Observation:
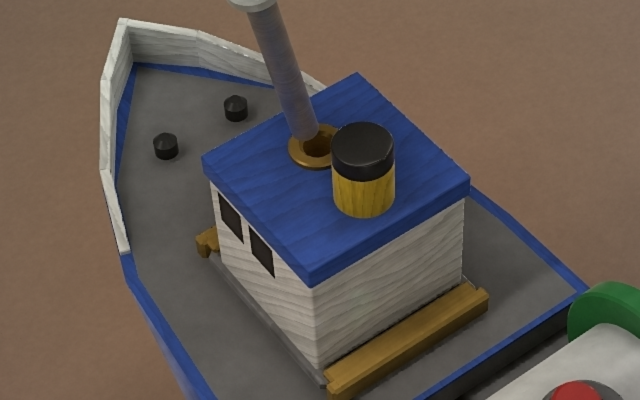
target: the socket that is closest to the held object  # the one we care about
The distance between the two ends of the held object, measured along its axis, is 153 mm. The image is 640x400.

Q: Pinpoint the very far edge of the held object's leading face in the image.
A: (304, 120)
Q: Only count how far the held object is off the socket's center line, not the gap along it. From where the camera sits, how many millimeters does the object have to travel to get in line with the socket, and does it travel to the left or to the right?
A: 3 mm, to the right
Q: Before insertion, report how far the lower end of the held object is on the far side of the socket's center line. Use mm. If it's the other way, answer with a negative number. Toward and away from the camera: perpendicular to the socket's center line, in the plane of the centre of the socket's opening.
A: 2
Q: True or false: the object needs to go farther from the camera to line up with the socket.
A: False
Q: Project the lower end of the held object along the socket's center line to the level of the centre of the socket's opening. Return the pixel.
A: (306, 140)
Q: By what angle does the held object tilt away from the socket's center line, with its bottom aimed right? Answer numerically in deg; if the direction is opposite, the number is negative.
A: 8
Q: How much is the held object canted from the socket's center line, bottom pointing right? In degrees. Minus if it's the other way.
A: 8
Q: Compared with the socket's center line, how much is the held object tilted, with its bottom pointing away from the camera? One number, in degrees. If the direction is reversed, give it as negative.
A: 14
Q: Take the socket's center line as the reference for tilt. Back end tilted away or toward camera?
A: toward
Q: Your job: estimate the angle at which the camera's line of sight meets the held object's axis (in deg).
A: 31
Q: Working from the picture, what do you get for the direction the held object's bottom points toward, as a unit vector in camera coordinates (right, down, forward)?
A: [0.16, 0.44, 0.88]
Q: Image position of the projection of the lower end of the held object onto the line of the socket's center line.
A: (317, 135)
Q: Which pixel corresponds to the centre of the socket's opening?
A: (317, 143)
